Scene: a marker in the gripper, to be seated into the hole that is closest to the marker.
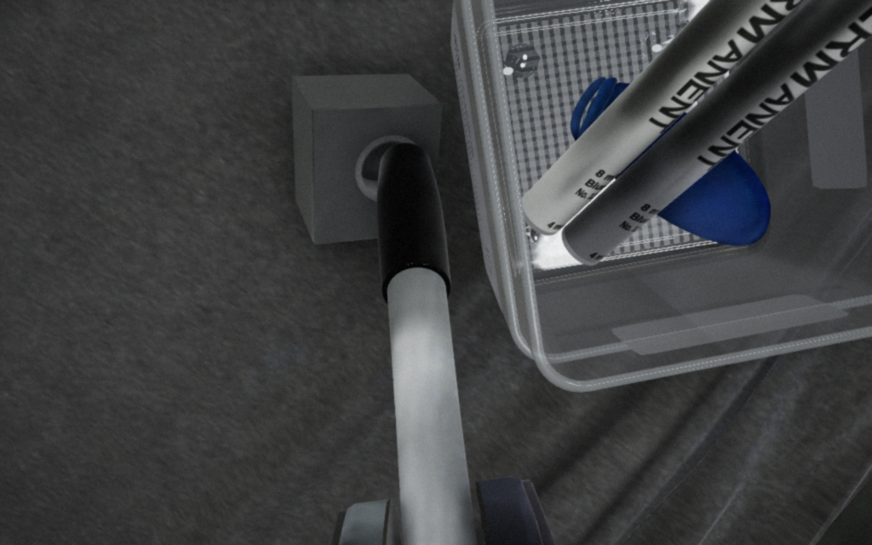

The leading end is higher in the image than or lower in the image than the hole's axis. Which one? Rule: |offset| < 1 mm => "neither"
Higher
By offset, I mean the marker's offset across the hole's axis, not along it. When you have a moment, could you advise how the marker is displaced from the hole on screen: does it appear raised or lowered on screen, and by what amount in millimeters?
Raised, 3 mm
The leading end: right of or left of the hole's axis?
Right
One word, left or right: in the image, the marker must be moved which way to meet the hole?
left
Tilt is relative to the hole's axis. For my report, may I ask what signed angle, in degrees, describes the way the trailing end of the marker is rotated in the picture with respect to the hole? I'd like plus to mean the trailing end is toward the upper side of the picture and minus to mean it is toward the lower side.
-7.3°
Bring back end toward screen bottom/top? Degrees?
Toward screen top, 7.3°
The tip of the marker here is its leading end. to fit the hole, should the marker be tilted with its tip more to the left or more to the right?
left
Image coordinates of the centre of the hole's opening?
(390, 169)
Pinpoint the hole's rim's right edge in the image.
(418, 166)
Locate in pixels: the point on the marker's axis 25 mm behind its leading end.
(409, 216)
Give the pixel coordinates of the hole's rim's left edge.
(361, 173)
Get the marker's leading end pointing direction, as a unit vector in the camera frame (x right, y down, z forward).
[-0.08, -0.62, 0.78]
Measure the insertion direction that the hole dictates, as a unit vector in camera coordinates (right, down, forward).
[-0.33, -0.49, 0.81]
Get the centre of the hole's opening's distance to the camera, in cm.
19.1 cm
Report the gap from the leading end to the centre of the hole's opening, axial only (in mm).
3
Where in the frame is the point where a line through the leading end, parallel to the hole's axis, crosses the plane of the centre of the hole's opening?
(401, 158)
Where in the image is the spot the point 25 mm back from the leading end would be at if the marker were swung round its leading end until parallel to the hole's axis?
(436, 202)
